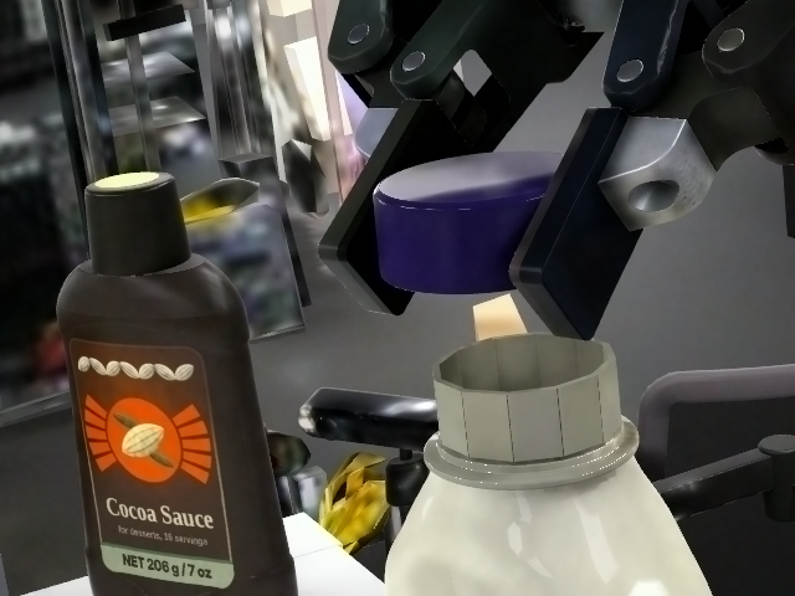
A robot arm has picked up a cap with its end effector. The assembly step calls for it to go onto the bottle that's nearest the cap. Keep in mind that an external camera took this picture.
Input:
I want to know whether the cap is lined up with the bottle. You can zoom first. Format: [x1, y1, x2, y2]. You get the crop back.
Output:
[380, 120, 780, 520]
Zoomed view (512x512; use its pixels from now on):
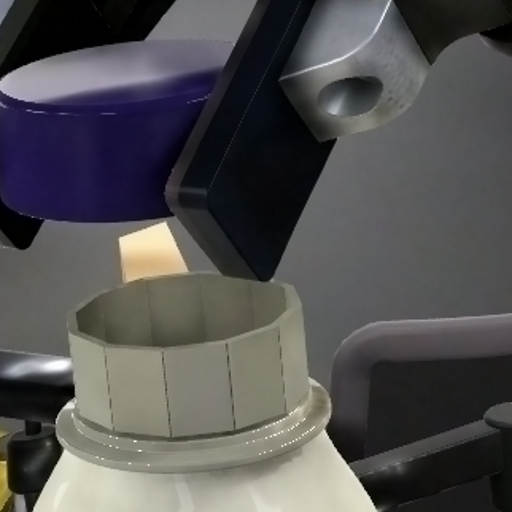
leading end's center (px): (139, 182)
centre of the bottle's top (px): (183, 308)
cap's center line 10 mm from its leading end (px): (131, 117)
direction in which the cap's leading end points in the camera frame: [0.12, 0.95, 0.29]
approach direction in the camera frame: [0.12, 0.95, 0.29]
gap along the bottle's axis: 19.1 mm
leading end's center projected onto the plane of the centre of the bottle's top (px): (152, 305)
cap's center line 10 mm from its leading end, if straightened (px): (132, 117)

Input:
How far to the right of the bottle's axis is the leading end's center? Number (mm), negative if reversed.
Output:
-4.4

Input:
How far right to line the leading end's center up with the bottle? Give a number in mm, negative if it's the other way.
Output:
+4.4

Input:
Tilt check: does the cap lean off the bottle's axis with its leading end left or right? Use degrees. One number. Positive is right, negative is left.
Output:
+0.3

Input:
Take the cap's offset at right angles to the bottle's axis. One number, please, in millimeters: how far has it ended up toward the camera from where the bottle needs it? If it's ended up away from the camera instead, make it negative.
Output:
-2.7 mm

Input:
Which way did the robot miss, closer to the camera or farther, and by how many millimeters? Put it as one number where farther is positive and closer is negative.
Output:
+2.7 mm
